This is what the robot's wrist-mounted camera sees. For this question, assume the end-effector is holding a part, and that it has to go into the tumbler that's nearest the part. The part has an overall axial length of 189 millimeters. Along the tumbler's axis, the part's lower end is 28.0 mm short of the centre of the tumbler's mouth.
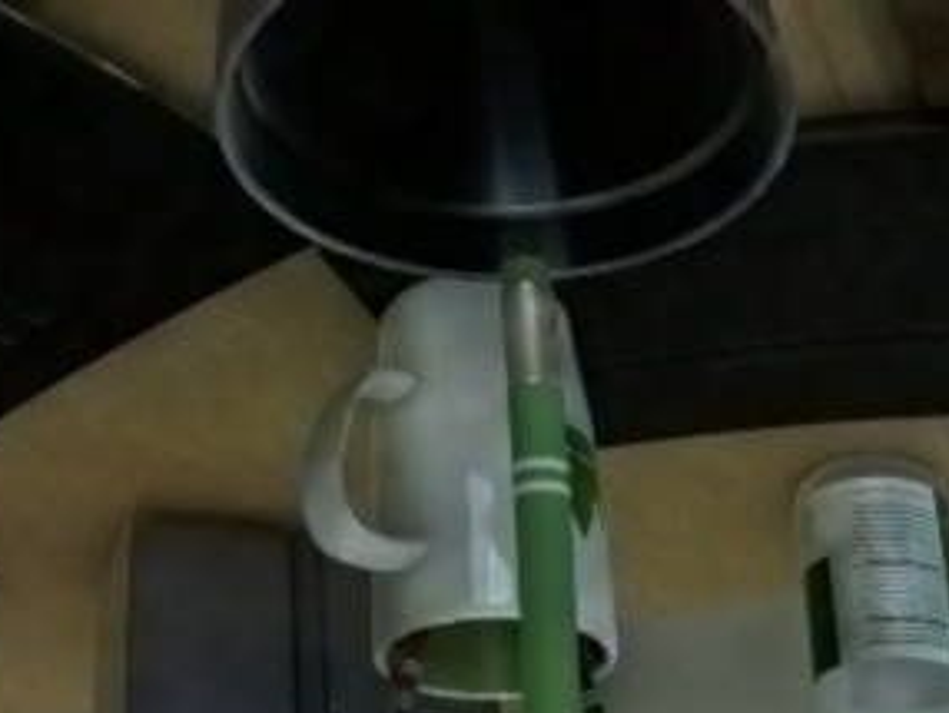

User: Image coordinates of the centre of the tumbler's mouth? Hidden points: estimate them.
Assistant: [507, 126]

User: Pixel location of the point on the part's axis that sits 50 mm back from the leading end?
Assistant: [548, 618]

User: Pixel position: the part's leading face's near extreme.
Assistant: [523, 252]

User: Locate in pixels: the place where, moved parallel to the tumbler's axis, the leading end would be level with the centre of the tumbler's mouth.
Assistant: [507, 119]

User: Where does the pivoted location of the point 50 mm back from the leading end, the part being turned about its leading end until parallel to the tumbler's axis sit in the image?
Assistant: [552, 596]

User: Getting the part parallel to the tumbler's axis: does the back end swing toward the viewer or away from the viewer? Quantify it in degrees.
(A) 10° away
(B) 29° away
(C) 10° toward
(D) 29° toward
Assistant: C

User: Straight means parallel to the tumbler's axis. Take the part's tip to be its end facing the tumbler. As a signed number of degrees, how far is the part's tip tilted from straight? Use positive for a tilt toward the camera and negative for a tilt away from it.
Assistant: +10°
